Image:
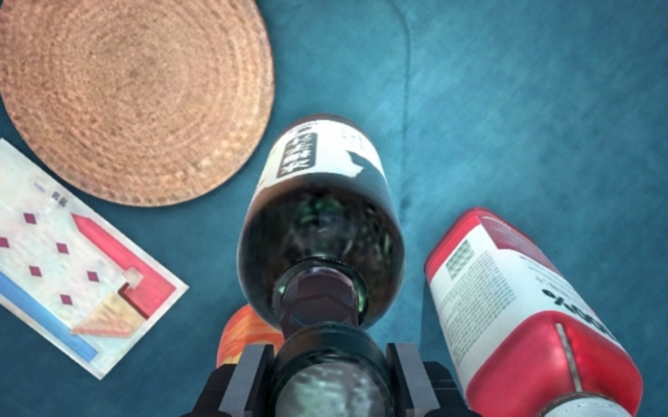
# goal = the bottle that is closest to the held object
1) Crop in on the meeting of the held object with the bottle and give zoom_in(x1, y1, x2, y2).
zoom_in(170, 137, 450, 417)
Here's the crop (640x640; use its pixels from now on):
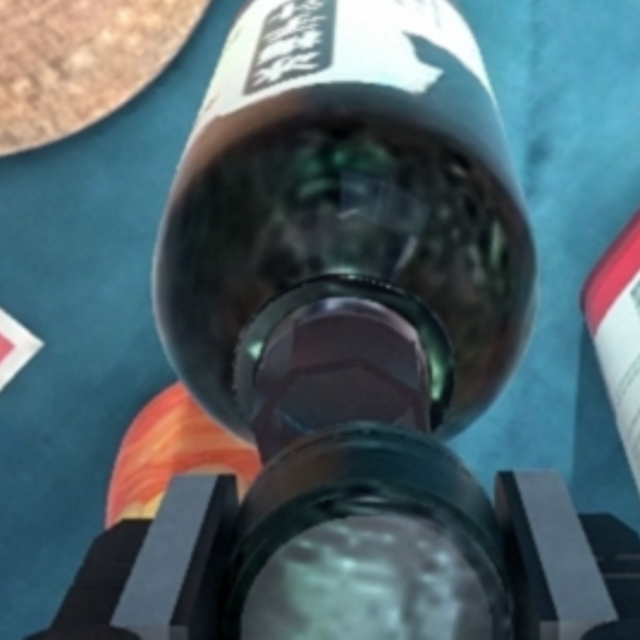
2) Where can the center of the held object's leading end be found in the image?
[366, 548]
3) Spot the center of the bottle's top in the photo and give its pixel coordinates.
[342, 438]
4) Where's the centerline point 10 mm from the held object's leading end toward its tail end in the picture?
[366, 591]
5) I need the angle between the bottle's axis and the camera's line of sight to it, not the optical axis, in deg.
30
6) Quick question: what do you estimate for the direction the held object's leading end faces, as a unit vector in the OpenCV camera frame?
[-0.01, -0.16, 0.99]
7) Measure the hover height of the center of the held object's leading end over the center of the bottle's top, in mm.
31.2
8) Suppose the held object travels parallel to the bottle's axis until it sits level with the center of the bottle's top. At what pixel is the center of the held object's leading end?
[365, 408]
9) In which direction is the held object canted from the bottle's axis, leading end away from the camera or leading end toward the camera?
away
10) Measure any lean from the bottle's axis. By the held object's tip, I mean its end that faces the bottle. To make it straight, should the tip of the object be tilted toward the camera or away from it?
The tip should be tilted 9° toward the camera.
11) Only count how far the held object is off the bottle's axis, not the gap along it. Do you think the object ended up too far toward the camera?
Yes
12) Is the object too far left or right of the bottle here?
right
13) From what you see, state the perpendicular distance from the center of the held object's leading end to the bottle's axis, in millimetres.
5.3
